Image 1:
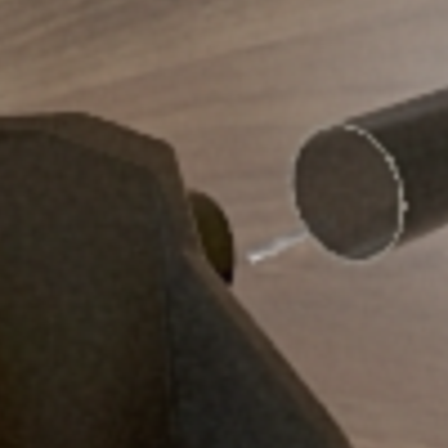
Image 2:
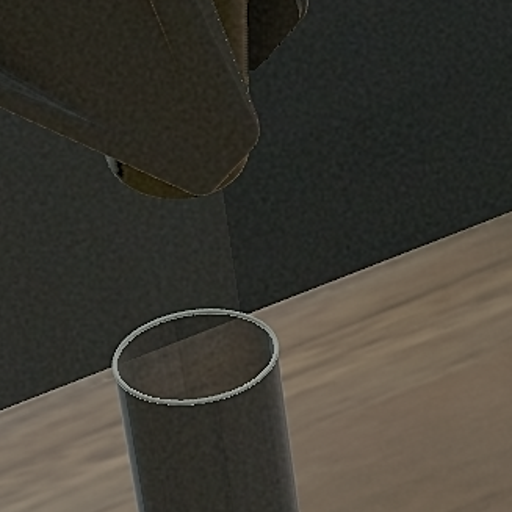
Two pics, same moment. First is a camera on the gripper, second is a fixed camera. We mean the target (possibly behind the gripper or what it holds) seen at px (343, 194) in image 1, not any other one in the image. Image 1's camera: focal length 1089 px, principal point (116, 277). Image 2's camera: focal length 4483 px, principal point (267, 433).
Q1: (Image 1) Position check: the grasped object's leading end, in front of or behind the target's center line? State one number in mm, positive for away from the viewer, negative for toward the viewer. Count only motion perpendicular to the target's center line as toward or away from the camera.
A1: 1.9

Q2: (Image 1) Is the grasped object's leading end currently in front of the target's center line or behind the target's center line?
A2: behind

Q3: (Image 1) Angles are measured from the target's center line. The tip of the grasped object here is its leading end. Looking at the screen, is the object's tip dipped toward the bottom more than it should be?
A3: Yes

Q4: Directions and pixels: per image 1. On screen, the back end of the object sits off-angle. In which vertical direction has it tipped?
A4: Up

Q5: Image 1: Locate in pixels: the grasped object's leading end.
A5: (192, 255)

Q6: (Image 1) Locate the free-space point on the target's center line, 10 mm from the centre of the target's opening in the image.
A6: (291, 214)

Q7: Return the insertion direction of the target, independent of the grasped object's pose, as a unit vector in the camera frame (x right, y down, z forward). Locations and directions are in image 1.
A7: [0.77, -0.29, 0.57]

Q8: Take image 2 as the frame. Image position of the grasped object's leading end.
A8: (177, 151)

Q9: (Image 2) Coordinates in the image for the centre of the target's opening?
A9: (195, 354)

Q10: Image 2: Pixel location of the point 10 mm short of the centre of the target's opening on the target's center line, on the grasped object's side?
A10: (183, 280)

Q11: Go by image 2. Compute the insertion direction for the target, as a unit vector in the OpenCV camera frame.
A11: [0.12, 0.82, 0.56]

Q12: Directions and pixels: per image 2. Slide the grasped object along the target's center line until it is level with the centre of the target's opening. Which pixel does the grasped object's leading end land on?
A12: (206, 346)

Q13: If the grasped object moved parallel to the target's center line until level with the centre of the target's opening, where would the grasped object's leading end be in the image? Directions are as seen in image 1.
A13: (334, 200)
